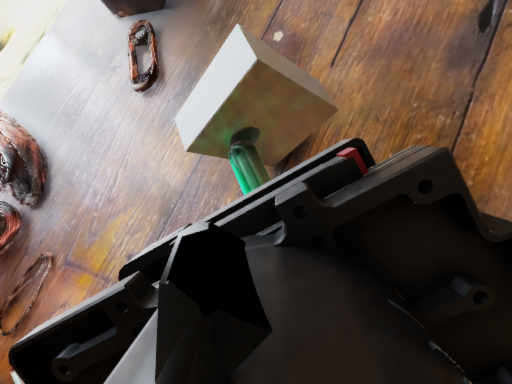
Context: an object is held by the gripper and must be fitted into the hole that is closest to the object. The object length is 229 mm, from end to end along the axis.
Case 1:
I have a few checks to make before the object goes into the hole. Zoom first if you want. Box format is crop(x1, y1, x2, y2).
crop(200, 100, 300, 200)
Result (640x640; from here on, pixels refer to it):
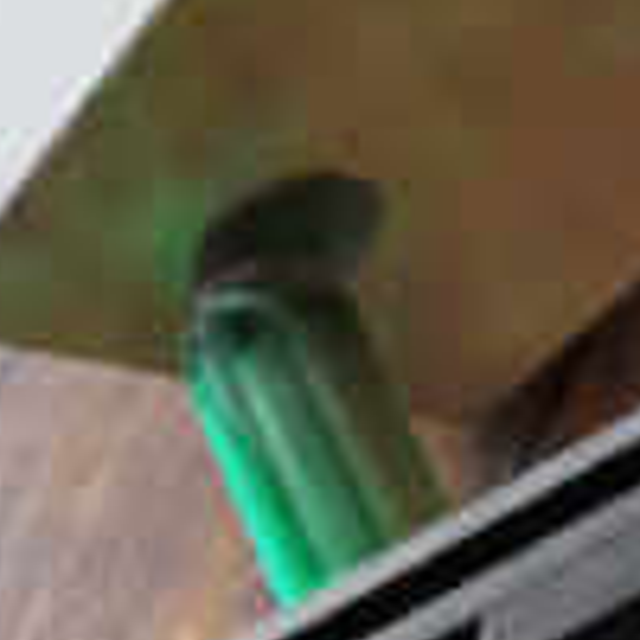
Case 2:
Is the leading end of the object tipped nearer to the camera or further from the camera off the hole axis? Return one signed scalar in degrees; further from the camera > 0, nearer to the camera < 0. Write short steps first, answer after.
Leading end at x=244, y=287
20 mm back along its center line: x=319, y=449
If it were straight, that would be at x=315, y=448
The difference has a component of 3.2 px further from the camera
At about 4.86 px/mm, that's 3.2 / 4.86 = 0.7 mm
Its back end leans asin(0.7 / 20) = 2° that way, so its leading end points nearer to the camera
Final answer: -2
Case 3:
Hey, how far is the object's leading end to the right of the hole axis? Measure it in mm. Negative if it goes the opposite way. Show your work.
Leading end at x=244, y=287, hole at x=288, y=244
Gap along the axis ≈ 3.9 mm
Pushed straight in, it lands at x=231, y=257
Its miss has a component of 57.1 px to the left
Scale that way ≈ 9.78 px/mm
Offset = 57.1 / 9.78 = 5.8 mm
Final answer: -5.8
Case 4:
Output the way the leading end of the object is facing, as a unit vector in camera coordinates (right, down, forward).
[-0.38, -0.85, 0.36]
